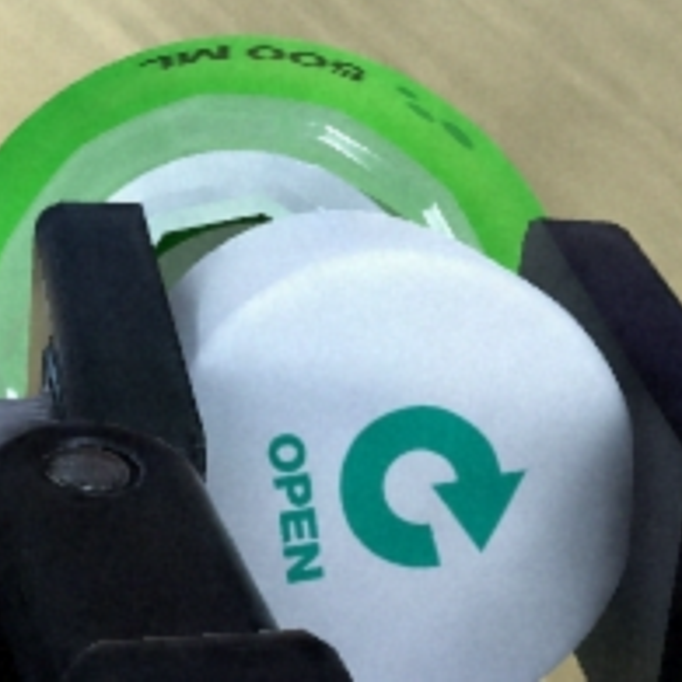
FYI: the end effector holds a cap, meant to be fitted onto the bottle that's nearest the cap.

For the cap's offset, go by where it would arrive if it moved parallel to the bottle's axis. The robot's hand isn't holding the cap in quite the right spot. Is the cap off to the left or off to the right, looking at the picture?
It's off to the right.
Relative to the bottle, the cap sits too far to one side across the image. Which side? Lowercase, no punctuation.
right
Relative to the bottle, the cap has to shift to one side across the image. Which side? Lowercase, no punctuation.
left
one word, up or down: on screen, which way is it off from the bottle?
down
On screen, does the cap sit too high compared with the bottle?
No
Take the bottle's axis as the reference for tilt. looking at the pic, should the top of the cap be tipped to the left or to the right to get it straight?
left
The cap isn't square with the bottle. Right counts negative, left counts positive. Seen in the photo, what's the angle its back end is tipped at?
-9.6°
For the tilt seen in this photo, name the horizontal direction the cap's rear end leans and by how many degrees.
Right, 9.6°
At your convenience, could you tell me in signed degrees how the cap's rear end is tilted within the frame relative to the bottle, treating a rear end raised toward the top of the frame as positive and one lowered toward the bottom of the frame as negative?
-11.3°
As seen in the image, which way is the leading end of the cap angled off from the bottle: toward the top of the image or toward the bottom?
top
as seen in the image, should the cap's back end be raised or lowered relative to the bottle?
it should be raised.
